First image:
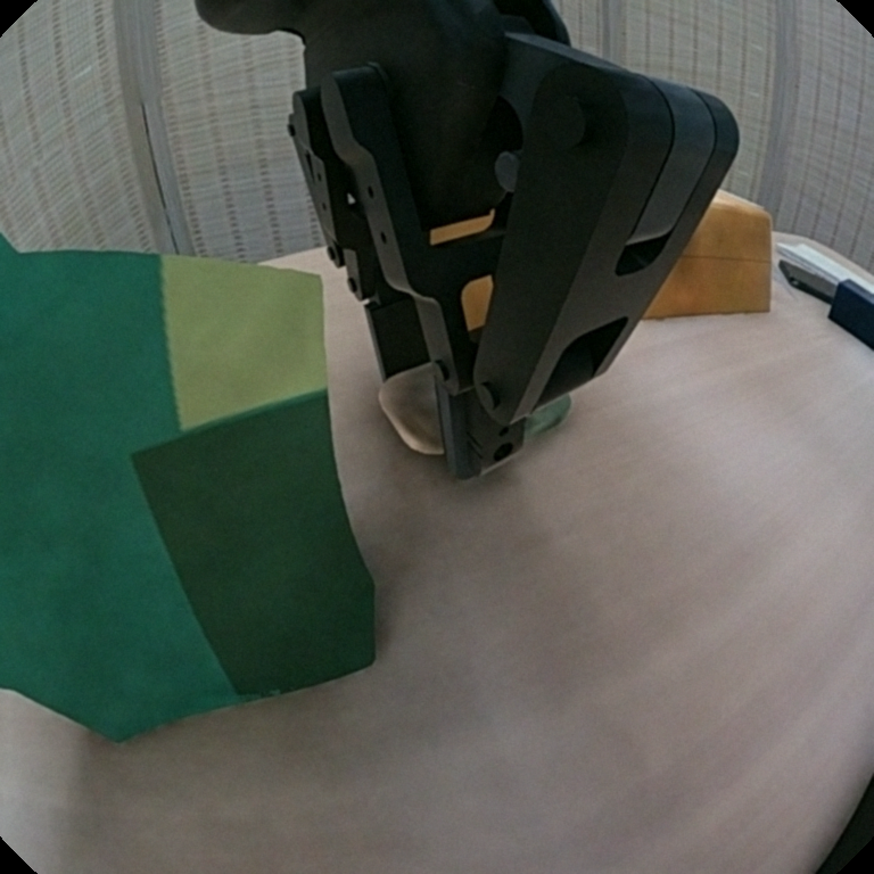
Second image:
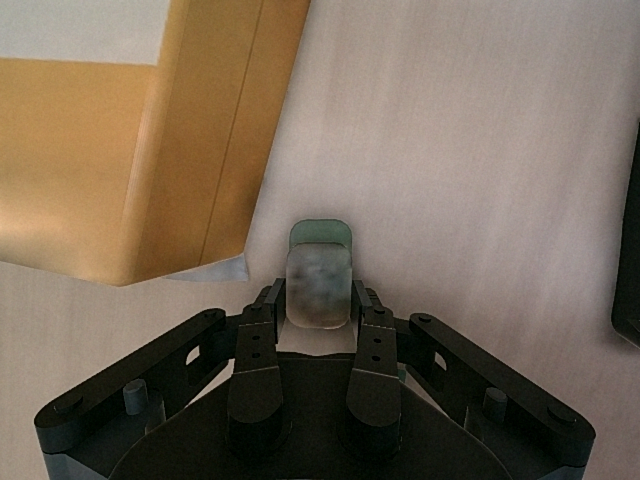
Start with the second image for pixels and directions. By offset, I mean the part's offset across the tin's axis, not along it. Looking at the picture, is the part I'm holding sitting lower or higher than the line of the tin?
lower
